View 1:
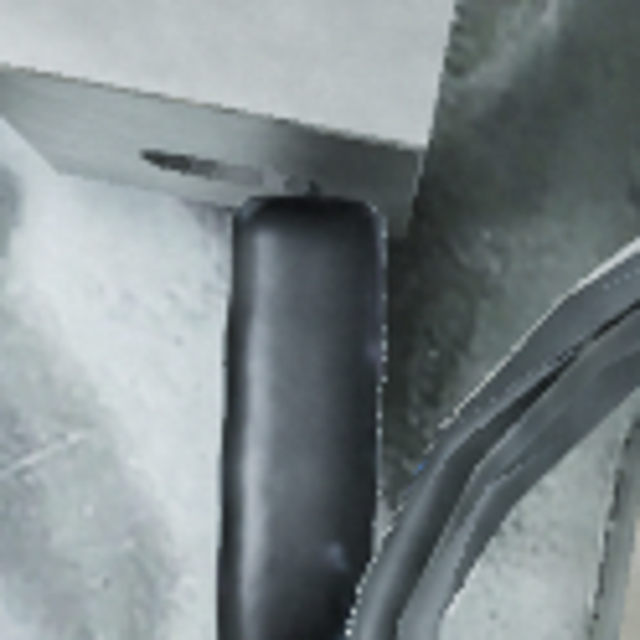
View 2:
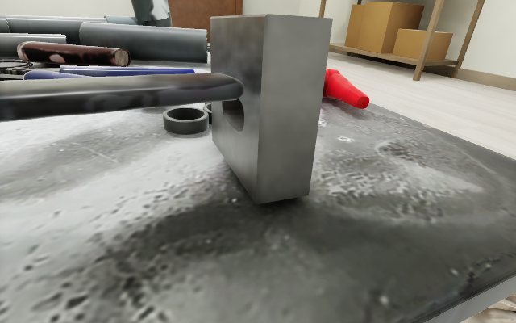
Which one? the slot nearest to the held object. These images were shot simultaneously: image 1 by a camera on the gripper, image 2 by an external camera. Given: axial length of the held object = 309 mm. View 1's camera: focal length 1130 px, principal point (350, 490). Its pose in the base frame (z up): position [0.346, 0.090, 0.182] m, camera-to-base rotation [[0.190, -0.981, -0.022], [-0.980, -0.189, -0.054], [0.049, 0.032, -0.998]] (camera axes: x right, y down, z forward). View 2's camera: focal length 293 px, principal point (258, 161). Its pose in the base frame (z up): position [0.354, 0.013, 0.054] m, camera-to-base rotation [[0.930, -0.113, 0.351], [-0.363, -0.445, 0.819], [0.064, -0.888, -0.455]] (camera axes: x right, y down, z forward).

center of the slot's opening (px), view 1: (231, 173)
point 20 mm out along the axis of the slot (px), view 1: (204, 316)
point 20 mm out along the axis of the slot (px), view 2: (171, 113)
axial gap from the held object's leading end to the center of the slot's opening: 3.5 mm
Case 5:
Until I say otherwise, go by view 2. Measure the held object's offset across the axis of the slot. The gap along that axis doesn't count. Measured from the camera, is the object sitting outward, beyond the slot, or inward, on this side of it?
Inward
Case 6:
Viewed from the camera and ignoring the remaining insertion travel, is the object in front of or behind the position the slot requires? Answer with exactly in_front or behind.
in_front
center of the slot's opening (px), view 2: (231, 109)
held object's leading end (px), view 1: (309, 197)
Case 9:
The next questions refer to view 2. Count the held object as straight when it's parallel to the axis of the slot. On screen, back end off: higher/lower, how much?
Lower, 2°
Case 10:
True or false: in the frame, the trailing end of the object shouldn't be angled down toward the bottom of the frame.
True
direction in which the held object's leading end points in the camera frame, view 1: [0.04, -1.00, -0.03]
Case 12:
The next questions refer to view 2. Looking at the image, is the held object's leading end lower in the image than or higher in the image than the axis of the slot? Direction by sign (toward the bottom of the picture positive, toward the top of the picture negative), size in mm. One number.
-7.6
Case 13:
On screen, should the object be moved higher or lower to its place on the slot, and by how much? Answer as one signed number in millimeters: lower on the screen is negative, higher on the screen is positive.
-7.6 mm
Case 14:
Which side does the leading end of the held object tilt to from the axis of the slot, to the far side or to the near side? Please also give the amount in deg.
9° to the far side
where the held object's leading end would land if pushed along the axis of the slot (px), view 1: (314, 170)
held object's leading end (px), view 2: (232, 85)
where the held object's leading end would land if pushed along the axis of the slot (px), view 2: (244, 84)
